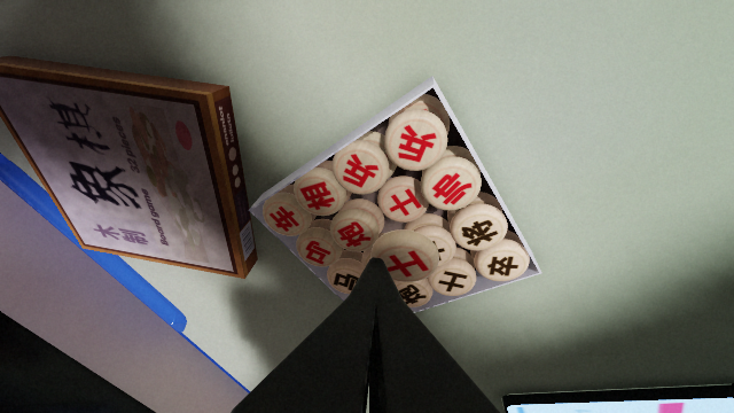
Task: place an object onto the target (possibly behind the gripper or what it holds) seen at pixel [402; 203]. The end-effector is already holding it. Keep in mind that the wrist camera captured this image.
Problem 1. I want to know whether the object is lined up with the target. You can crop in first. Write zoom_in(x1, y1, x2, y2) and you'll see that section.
zoom_in(320, 170, 460, 310)
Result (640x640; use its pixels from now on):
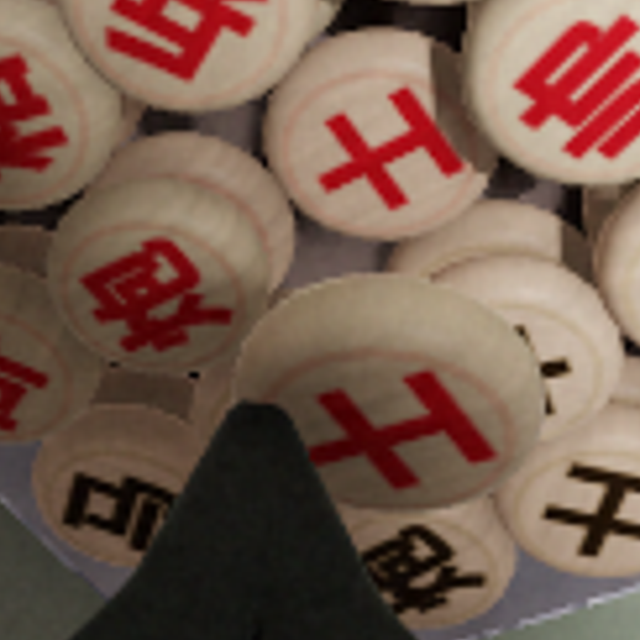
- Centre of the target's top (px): (378, 156)
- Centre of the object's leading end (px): (388, 363)
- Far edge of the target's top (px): (372, 245)
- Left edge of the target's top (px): (267, 148)
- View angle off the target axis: 33 degrees
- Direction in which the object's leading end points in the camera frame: [0.14, -0.66, 0.74]
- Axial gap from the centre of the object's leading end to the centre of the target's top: 35 mm
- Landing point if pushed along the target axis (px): (401, 151)

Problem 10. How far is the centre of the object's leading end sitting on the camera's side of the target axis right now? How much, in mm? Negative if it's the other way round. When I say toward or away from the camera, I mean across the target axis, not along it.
1

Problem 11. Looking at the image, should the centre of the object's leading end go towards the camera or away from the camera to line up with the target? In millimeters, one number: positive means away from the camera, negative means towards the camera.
1

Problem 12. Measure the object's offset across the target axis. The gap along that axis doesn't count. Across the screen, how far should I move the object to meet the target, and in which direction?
2 mm to the left

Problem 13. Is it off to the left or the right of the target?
right

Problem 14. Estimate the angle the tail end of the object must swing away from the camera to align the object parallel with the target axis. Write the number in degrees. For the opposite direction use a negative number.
-8
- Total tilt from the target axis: 8 degrees
